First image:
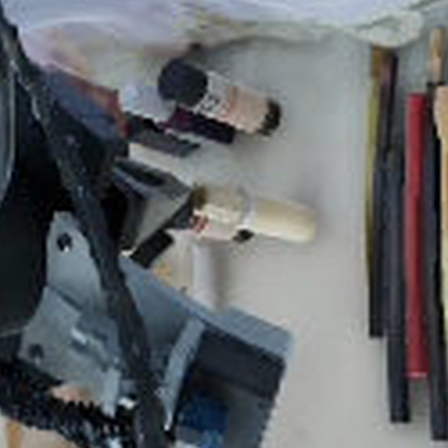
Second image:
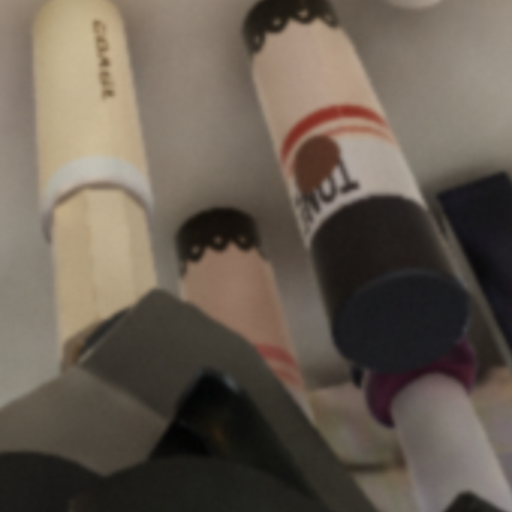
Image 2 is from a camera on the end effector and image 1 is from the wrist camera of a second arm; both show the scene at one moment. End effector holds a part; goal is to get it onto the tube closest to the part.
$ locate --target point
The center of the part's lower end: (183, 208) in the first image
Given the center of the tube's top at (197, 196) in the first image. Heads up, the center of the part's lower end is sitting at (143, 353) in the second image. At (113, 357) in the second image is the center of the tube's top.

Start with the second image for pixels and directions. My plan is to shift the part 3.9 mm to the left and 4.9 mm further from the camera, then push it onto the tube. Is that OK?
No. Tilt the part's rear end 12 deg to the left, pivoting on its leading end. Then make that move, and slide it straight on.
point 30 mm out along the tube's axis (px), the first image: (149, 184)
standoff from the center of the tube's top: 4.6 mm
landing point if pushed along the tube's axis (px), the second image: (139, 325)
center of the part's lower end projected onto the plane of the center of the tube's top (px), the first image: (191, 210)

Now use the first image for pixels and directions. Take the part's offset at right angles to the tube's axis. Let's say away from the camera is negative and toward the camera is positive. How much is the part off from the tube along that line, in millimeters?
-2.1 mm
